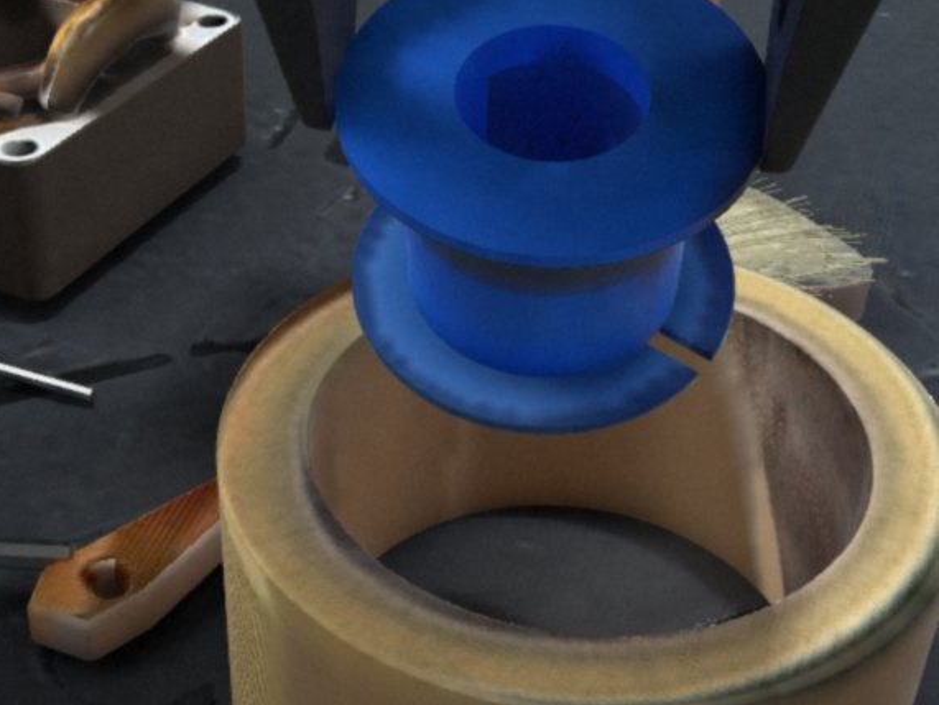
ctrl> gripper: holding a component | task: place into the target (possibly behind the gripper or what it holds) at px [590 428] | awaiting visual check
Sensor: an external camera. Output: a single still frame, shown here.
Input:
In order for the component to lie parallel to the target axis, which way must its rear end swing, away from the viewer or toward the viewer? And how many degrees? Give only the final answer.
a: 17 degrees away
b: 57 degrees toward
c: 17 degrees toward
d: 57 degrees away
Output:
a
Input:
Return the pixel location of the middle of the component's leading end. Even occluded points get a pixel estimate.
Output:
(542, 279)
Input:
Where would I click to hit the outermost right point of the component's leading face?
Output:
(734, 296)
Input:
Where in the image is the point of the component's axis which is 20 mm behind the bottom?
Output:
(548, 174)
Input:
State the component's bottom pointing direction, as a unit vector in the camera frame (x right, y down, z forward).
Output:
[0.03, 0.61, 0.79]
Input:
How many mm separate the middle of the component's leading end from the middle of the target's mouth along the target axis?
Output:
25 mm
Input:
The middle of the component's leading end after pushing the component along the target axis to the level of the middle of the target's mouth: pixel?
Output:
(529, 425)
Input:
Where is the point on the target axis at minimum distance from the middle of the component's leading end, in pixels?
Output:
(606, 282)
